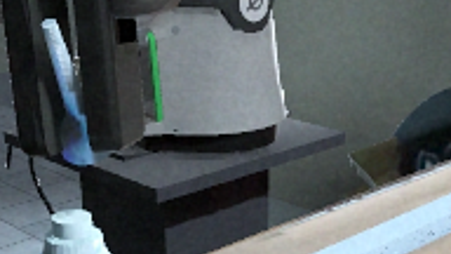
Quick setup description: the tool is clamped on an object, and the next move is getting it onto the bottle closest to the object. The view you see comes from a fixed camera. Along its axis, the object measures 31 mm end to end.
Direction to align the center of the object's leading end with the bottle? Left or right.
left
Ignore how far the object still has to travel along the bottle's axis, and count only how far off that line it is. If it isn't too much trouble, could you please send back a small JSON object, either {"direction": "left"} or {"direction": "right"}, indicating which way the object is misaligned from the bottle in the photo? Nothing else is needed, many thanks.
{"direction": "right"}
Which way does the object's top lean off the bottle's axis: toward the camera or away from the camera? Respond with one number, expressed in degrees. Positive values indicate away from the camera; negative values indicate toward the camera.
-22
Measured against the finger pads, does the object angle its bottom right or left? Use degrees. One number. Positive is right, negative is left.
-1
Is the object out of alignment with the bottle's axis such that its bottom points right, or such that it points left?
right
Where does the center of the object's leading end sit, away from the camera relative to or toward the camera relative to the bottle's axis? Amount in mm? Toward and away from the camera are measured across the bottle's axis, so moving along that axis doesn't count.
away, 4.2 mm
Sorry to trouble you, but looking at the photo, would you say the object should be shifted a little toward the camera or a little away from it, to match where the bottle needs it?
toward
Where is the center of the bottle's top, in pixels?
[71, 216]
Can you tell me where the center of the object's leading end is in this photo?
[89, 145]
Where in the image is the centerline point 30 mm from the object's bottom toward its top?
[52, 30]
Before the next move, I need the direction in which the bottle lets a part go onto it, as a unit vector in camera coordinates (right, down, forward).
[0.01, 0.92, 0.40]
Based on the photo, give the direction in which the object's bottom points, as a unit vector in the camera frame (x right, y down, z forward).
[0.14, 0.67, 0.73]
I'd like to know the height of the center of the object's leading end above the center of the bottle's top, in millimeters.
15.0 mm
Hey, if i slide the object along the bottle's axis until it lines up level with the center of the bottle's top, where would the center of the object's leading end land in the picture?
[94, 208]
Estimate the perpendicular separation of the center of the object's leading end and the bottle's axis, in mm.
6.8 mm
